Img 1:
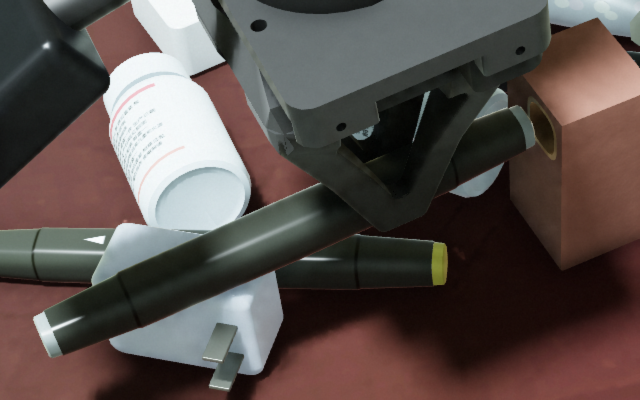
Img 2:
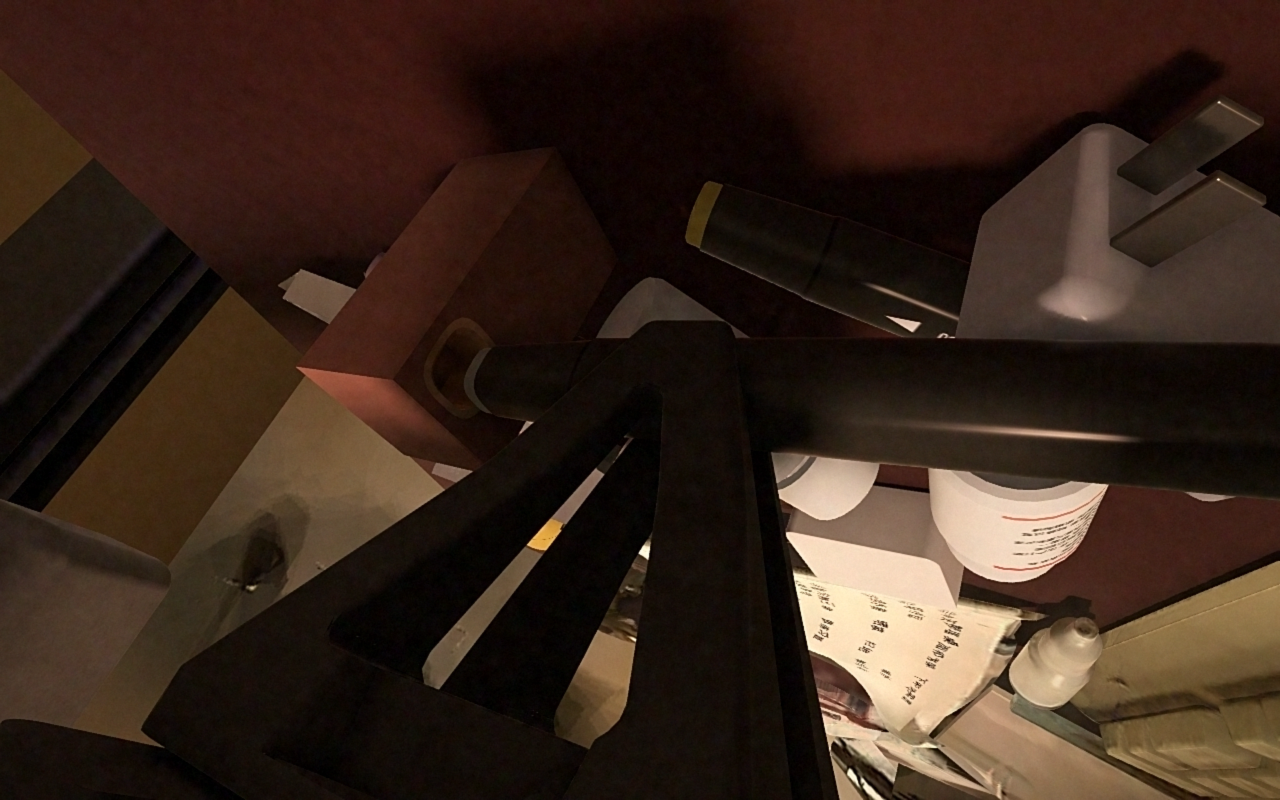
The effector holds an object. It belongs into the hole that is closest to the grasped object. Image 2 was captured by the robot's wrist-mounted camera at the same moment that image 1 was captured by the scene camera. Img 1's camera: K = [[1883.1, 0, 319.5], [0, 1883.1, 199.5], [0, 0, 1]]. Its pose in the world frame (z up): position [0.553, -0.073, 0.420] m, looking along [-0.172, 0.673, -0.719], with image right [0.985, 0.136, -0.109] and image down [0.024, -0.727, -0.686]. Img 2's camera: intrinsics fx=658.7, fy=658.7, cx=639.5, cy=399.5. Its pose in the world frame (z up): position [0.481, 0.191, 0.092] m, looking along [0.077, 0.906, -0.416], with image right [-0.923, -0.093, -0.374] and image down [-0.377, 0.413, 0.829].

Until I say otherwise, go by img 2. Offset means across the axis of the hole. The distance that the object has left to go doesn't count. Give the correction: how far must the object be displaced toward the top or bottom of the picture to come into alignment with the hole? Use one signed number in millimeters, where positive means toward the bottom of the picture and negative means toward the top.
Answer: -1.8 mm

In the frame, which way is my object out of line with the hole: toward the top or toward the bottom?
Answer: bottom

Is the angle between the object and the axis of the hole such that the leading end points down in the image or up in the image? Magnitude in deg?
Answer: Down, 3°

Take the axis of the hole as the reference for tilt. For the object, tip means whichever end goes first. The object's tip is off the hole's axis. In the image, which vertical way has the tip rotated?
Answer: Down

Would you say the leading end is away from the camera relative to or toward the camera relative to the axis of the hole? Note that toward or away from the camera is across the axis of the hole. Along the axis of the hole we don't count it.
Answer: Away

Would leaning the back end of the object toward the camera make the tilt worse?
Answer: No

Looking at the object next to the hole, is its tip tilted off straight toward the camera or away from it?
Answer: Its tip is tilted off toward the camera.
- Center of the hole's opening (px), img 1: [541, 128]
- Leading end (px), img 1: [527, 124]
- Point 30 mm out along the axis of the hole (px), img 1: [446, 166]
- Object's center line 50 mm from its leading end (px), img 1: [366, 195]
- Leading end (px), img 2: [485, 380]
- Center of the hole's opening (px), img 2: [465, 368]
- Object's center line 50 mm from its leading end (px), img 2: [730, 394]
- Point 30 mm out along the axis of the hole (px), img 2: [591, 382]
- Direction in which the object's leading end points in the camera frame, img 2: [-0.87, -0.06, 0.50]
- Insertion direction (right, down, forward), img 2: [-0.83, -0.10, 0.54]
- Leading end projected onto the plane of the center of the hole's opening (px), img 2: [474, 379]
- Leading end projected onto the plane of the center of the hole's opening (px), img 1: [536, 120]
